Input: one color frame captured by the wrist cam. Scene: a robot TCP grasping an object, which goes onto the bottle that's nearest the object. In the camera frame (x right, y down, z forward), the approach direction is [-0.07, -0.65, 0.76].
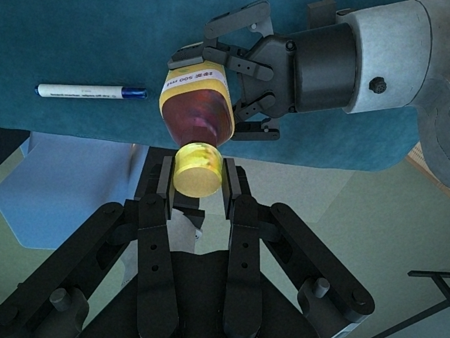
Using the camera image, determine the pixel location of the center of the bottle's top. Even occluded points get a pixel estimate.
(198, 155)

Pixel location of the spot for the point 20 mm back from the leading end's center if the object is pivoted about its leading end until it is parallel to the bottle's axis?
(198, 180)

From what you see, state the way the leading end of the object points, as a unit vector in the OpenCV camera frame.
[-0.08, -0.65, 0.75]

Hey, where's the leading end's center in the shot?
(198, 161)

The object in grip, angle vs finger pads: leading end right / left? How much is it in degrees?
0°

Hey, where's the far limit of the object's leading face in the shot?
(198, 178)

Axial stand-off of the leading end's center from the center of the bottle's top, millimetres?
4.3 mm

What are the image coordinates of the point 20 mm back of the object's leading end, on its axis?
(198, 180)

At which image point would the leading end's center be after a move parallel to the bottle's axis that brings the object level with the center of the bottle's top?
(198, 157)

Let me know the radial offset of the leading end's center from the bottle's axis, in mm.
1.6 mm
